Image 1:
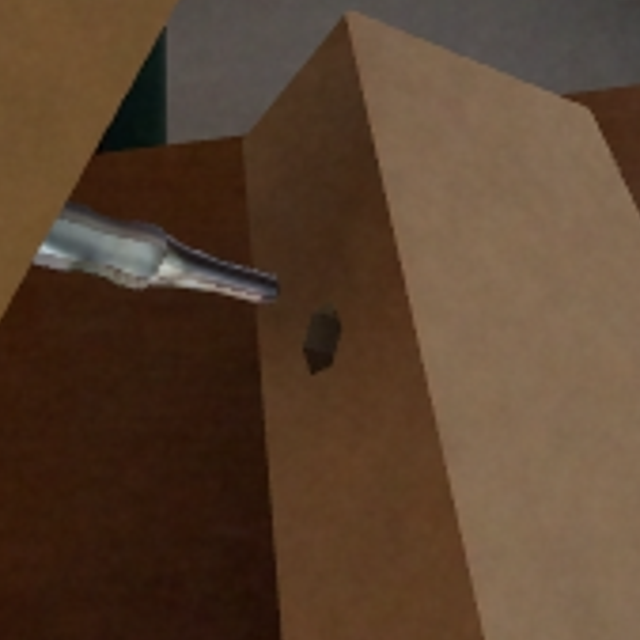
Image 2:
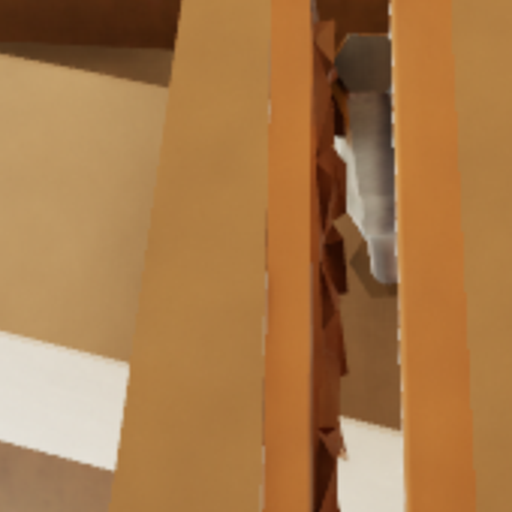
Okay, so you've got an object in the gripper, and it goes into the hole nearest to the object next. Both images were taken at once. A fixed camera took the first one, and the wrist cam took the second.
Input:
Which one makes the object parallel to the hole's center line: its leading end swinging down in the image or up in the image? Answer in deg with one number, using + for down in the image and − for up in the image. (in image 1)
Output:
-1
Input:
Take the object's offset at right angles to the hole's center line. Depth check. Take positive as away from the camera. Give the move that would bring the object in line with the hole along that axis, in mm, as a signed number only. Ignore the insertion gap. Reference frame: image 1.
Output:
+1
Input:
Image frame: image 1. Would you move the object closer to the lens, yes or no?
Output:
No
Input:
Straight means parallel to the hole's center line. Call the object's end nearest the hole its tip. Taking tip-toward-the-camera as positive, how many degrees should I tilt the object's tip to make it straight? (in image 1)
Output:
-3 degrees
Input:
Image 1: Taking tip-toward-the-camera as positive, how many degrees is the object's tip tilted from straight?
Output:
3 degrees
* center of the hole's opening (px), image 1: (321, 338)
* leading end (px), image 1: (274, 291)
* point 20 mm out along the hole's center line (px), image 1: (85, 286)
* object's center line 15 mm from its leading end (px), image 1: (88, 241)
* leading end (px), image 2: (388, 270)
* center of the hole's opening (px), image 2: (391, 261)
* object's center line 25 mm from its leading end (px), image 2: (370, 90)
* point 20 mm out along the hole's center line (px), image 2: (358, 136)
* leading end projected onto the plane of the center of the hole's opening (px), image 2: (397, 302)
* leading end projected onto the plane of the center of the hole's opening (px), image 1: (338, 306)
